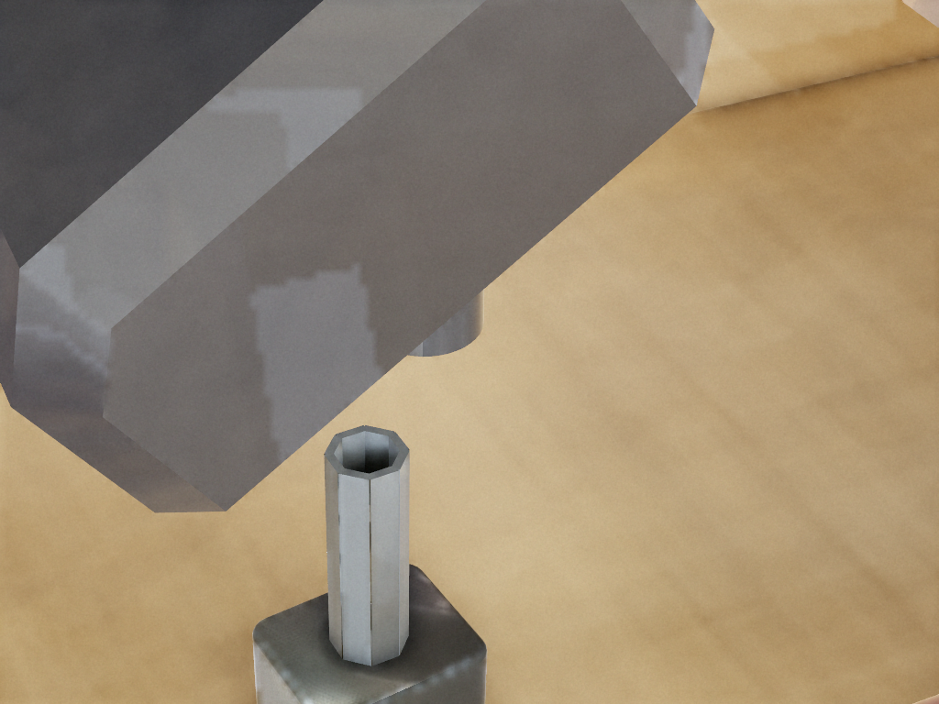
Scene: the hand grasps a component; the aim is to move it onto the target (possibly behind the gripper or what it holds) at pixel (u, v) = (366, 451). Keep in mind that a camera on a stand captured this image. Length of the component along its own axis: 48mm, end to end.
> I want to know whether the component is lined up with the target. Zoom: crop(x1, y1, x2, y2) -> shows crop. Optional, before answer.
crop(260, 230, 600, 570)
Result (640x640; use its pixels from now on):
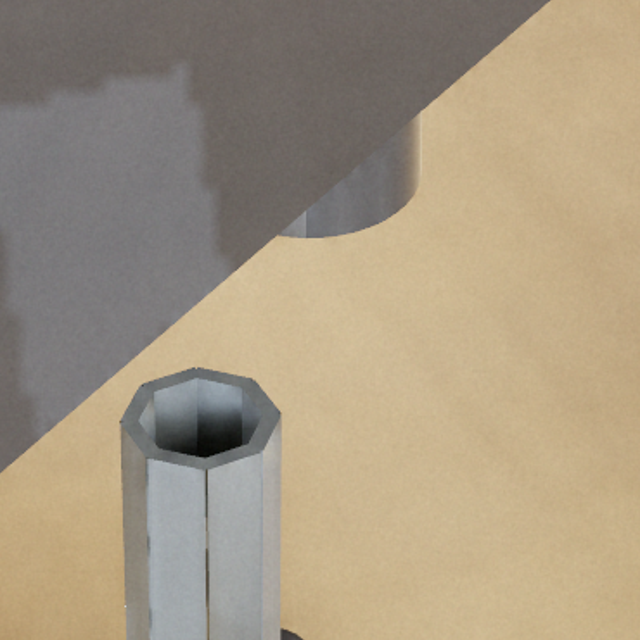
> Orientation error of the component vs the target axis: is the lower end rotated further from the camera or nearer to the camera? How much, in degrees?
1.0° further
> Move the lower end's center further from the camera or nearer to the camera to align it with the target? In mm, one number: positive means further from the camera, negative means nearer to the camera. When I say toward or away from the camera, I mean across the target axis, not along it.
0.5
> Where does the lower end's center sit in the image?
(309, 169)
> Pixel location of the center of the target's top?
(200, 417)
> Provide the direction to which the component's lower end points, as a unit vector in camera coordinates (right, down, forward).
[-0.01, 0.79, 0.62]
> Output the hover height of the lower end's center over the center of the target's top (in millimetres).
25.1
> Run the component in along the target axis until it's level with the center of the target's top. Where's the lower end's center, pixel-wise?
(307, 420)
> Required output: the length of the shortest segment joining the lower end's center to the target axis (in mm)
8.6
